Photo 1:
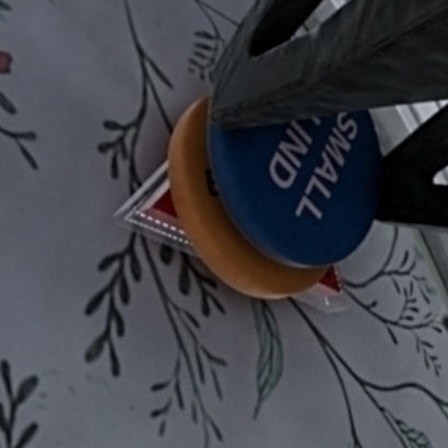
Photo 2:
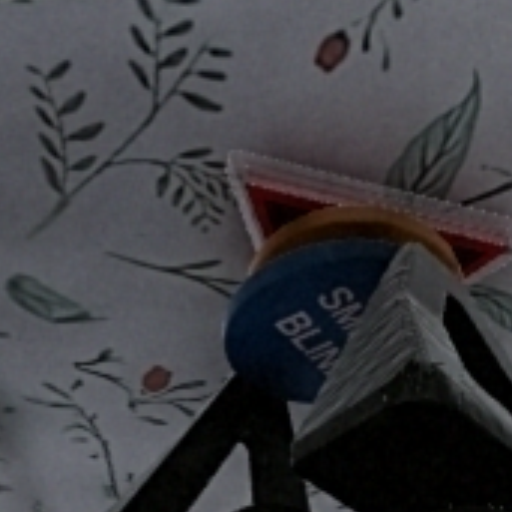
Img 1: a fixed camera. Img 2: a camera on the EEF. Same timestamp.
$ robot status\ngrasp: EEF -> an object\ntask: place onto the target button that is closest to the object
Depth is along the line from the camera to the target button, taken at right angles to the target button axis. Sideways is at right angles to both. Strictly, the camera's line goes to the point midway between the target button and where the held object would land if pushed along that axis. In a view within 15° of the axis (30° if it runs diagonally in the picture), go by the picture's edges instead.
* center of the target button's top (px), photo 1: (271, 185)
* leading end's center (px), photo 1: (296, 154)
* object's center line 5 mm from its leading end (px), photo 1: (312, 150)
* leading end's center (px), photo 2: (337, 318)
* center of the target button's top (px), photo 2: (354, 309)
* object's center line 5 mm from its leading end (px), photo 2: (340, 337)
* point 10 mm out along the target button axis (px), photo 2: (355, 340)
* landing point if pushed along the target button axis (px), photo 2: (337, 296)
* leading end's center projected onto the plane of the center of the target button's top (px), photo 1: (273, 165)
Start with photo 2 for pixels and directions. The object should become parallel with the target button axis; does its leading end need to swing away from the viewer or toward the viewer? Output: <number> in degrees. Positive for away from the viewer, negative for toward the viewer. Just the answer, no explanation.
8
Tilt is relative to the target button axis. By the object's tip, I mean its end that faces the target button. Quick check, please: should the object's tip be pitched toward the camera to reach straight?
No
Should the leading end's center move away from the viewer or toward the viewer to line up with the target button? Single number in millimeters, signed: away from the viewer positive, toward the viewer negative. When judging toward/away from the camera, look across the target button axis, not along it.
4
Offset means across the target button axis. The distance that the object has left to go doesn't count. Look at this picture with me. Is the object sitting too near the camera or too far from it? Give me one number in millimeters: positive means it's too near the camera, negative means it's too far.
+4 mm
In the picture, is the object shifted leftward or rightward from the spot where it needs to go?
It's shifted leftward.
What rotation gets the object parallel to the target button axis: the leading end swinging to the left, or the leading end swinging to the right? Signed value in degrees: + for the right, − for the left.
8
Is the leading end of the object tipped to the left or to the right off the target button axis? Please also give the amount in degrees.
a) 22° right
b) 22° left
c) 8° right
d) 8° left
d
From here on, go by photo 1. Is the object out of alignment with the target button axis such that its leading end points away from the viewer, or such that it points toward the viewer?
away
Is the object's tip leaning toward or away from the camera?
It's leaning away from the camera.
